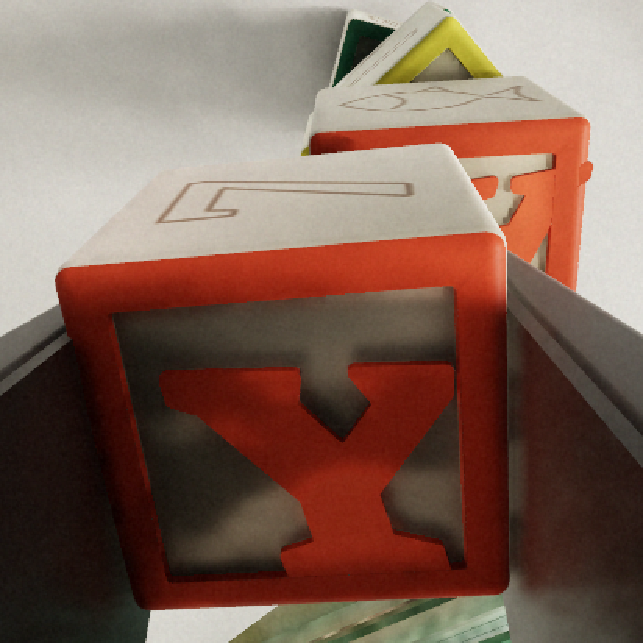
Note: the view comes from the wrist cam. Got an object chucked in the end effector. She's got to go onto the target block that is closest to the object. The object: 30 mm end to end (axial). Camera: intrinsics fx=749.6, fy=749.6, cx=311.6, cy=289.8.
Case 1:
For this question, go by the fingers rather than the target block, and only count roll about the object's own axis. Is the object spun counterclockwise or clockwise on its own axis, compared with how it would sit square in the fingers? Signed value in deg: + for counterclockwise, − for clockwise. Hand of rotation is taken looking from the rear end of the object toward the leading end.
2

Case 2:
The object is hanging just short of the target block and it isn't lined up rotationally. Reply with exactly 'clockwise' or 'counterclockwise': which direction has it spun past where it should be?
counterclockwise

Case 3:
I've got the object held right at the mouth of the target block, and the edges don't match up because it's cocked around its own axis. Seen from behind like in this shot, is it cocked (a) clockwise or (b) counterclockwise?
b

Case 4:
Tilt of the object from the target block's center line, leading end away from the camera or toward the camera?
Away
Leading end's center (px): (316, 290)
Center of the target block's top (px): (448, 256)
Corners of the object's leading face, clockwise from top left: (156, 167), (451, 138), (461, 401), (202, 418)
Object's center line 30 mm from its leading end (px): (298, 449)
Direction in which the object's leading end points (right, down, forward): [0.05, -0.38, 0.92]
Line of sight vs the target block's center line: 23 degrees
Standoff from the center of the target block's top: 5.8 mm
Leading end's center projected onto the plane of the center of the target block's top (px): (318, 270)
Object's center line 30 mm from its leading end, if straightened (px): (300, 459)
